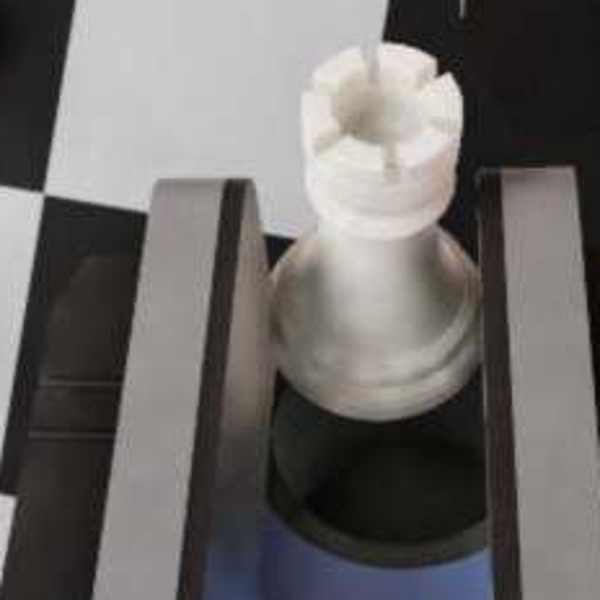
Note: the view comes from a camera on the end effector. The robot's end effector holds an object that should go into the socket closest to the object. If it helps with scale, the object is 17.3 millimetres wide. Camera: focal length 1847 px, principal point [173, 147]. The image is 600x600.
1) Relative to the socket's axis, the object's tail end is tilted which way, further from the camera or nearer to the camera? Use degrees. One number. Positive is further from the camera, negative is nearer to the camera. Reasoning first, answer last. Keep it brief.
Leading end at [375, 324]
20 mm back along its center line: [379, 180]
If it were straight, that would be at [362, 153]
The difference has a component of 25.9 px nearer to the camera
At about 10.76 px/mm, that's 25.9 / 10.76 = 2.4 mm
Its tail end leans asin(2.4 / 20) = 7° that way, so its leading end points further from the camera
Answer: -7

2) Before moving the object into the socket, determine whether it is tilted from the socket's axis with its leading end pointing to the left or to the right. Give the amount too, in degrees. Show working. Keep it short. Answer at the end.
Leading end at [375, 324]
20 mm back along its center line: [379, 180]
If it were straight, that would be at [362, 153]
The difference has a component of 15.3 px to the right
At about 14.46 px/mm, that's 15.3 / 14.46 = 1.1 mm
Its tail end leans asin(1.1 / 20) = 3° that way, so its leading end points to the left
Answer: Left, 3 degrees

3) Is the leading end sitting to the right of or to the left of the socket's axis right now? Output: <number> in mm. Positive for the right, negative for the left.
-1.4

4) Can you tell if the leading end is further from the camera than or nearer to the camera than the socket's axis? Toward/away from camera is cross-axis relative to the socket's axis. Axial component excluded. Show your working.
Leading end at [375, 324], socket at [400, 431]
Gap along the axis ≈ 4.4 mm
Pushed straight in, it lands at [377, 357]
Its miss has a component of 74.9 px further from the camera
Scale that way ≈ 10.61 px/mm
Offset = 74.9 / 10.61 = 7.1 mm
Answer: Further
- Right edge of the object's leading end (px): [487, 321]
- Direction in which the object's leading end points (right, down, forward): [0.07, 0.58, 0.81]
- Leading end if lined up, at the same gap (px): [398, 399]
